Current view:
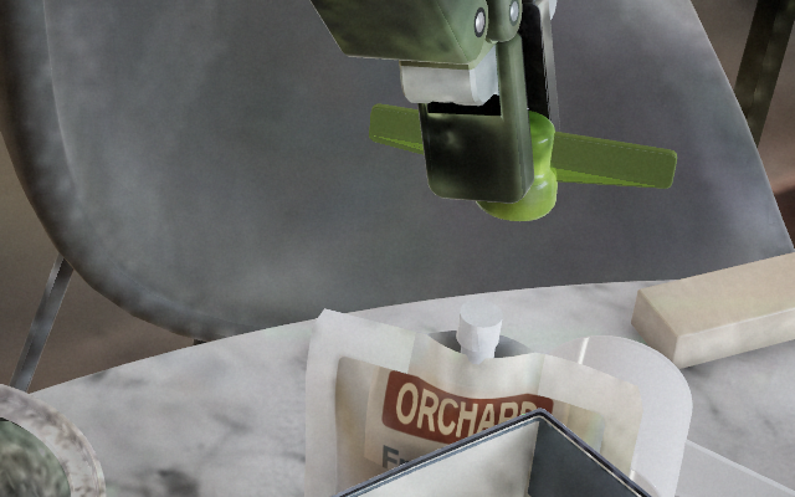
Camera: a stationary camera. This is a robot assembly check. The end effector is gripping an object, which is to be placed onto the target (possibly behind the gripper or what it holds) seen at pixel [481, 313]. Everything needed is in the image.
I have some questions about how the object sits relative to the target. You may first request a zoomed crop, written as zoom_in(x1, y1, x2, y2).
zoom_in(390, 130, 640, 380)
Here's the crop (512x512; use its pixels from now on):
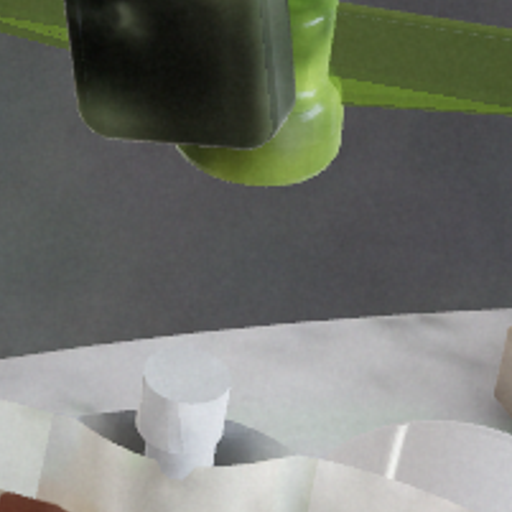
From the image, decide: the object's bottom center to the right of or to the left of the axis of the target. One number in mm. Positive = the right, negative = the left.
3
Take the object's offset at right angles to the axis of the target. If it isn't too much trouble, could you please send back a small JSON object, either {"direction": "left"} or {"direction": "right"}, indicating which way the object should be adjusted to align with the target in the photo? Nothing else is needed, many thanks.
{"direction": "left"}
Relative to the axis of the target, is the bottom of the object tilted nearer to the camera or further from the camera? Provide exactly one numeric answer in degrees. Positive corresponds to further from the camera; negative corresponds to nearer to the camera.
-3
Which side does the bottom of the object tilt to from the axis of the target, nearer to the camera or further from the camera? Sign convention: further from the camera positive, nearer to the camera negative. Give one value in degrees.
-3
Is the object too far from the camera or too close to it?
Too close to the camera, by 3 mm.
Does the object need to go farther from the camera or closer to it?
Farther from the camera, by 3 mm.
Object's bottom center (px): [251, 151]
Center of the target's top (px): [187, 374]
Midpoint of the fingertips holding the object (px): [216, 87]
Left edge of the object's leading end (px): [170, 139]
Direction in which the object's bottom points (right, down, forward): [-0.09, 0.81, 0.57]
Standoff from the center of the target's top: 34 mm
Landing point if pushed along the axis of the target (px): [211, 393]
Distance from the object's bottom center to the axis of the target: 4 mm
